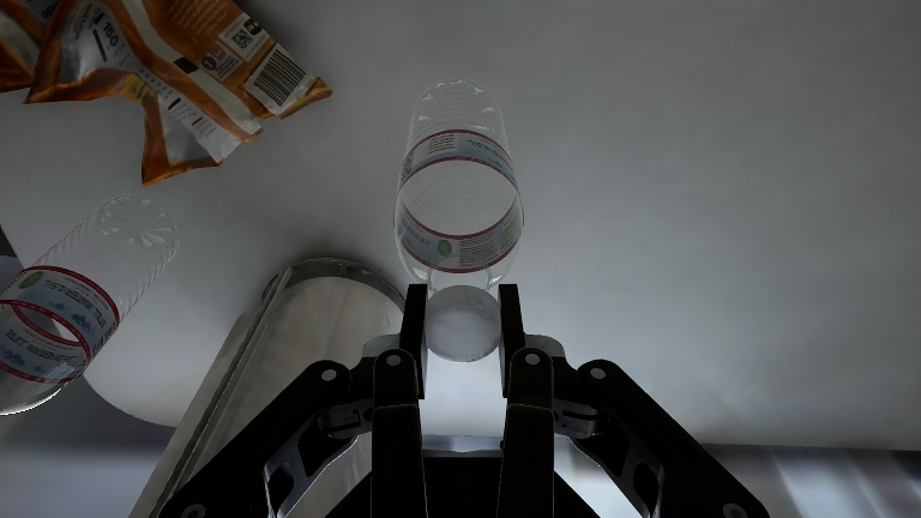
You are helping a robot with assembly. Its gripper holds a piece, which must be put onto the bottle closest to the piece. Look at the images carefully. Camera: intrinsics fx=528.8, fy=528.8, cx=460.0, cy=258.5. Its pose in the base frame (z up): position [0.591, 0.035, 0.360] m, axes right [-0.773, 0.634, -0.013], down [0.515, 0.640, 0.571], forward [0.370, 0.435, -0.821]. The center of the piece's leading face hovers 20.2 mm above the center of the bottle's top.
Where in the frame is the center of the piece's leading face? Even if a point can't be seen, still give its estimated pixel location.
(462, 315)
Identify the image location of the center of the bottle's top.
(458, 295)
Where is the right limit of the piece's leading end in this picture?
(501, 315)
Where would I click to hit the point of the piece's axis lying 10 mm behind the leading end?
(462, 333)
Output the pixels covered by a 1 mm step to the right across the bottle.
2.5
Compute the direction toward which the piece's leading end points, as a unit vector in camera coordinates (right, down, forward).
[0.01, -0.57, 0.82]
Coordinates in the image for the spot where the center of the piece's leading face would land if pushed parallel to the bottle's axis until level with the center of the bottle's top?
(462, 281)
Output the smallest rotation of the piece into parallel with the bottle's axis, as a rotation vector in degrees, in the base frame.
[0, 0, 0]
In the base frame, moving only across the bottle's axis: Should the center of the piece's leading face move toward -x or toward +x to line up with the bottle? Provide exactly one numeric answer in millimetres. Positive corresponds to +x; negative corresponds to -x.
5.6
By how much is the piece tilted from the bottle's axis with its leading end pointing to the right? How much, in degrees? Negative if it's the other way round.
0
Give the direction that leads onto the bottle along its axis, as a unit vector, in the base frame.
[0.00, 0.00, -1.00]
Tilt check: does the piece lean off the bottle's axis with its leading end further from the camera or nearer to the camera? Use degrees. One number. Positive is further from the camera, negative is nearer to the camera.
0
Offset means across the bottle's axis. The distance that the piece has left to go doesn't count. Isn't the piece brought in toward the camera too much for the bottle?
Yes
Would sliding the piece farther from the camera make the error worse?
No
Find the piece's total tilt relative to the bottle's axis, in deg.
0
